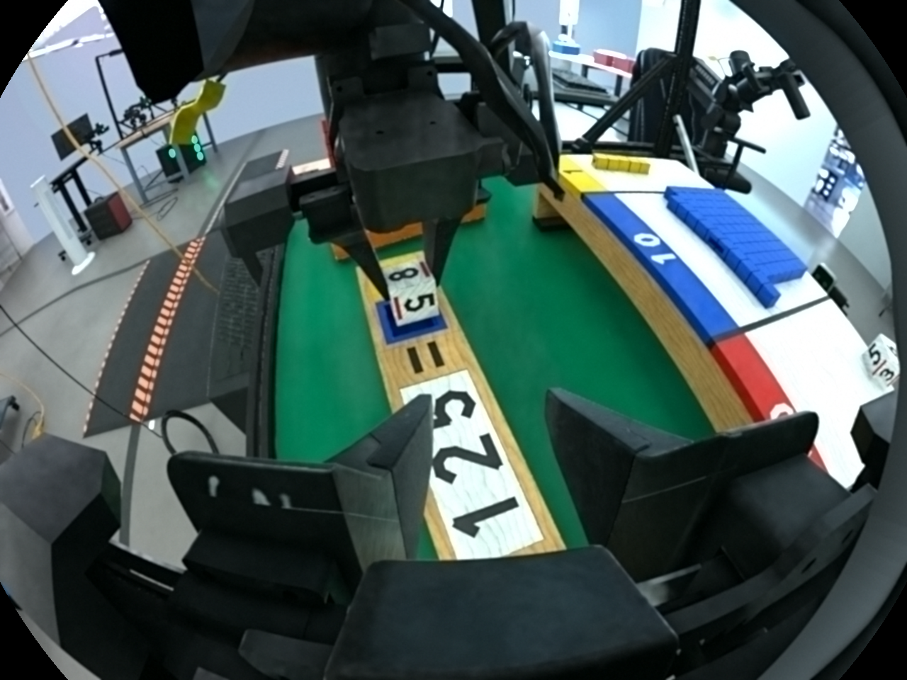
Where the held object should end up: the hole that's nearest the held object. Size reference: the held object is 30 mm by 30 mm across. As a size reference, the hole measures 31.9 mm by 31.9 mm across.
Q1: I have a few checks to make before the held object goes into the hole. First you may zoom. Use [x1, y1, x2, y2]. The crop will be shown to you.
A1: [350, 250, 470, 370]
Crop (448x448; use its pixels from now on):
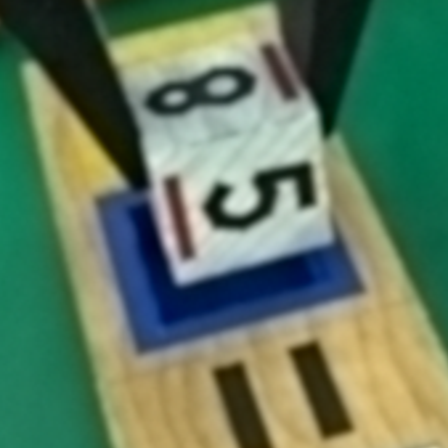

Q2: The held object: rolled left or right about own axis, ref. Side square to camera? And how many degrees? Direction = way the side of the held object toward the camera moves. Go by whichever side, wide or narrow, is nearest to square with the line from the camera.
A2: right, 7°

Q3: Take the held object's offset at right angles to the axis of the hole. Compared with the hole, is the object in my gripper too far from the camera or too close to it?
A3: It's too far from the camera.

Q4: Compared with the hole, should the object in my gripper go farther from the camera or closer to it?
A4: It should go closer to the camera.

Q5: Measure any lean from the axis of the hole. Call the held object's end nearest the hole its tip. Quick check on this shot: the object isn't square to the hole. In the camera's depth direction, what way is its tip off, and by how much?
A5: Toward the camera, 5°

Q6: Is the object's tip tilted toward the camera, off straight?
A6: Yes.

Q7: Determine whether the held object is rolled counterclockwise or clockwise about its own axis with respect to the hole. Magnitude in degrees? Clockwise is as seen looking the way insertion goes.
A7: clockwise, 1°

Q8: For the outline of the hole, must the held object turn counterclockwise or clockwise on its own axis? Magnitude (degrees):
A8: counterclockwise, 1°

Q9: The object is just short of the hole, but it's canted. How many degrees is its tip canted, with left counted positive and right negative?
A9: -2°

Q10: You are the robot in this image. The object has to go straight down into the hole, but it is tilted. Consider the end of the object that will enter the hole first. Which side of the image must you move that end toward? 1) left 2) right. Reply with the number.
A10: 1
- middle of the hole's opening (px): (223, 242)
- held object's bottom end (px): (237, 215)
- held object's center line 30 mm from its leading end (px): (214, 88)
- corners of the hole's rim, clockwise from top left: (125, 209), (280, 168), (328, 279), (160, 325)
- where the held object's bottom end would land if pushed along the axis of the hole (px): (238, 224)
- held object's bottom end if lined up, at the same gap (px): (221, 233)
